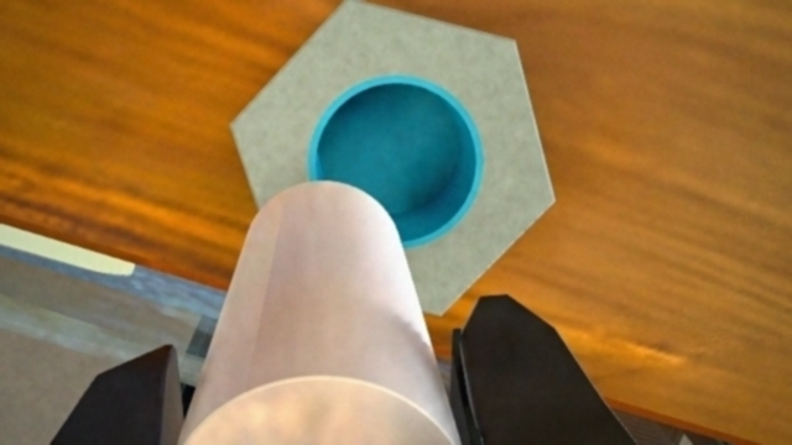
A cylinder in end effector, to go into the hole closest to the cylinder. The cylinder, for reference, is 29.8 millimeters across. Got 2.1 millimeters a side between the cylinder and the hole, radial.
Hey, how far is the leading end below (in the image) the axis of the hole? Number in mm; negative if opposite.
+14
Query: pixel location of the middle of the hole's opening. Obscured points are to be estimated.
[396, 164]
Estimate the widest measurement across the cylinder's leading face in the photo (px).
158
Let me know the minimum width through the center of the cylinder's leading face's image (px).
150
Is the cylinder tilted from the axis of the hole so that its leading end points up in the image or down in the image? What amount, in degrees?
1.3° up
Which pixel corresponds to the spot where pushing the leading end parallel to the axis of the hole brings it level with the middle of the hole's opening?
[324, 230]
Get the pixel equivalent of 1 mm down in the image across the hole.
4.7
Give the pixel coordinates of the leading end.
[323, 257]
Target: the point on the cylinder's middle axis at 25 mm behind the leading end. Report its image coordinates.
[322, 300]
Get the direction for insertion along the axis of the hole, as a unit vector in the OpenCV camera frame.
[-0.07, -0.22, 0.97]
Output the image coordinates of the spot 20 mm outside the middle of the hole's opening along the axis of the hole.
[403, 181]
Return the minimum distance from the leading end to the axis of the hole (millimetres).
21
